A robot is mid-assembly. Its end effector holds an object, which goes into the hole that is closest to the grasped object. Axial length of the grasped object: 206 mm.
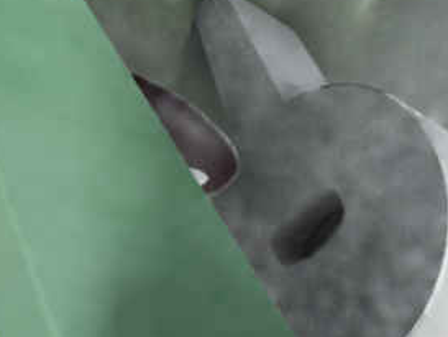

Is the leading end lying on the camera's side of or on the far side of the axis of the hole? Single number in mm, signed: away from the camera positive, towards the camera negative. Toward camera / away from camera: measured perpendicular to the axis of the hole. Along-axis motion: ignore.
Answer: 4.2
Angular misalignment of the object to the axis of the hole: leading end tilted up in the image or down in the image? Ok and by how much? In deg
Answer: Down, 2.1 degrees
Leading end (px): [228, 176]
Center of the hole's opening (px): [306, 227]
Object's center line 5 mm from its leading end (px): [207, 167]
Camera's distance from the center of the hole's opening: 12.0 cm
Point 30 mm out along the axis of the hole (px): [191, 190]
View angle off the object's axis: 54.1 degrees
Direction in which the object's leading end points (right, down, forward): [0.74, 0.32, 0.59]
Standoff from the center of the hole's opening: 19.8 mm
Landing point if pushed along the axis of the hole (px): [298, 201]
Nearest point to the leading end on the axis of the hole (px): [235, 204]
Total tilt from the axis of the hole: 5.0 degrees
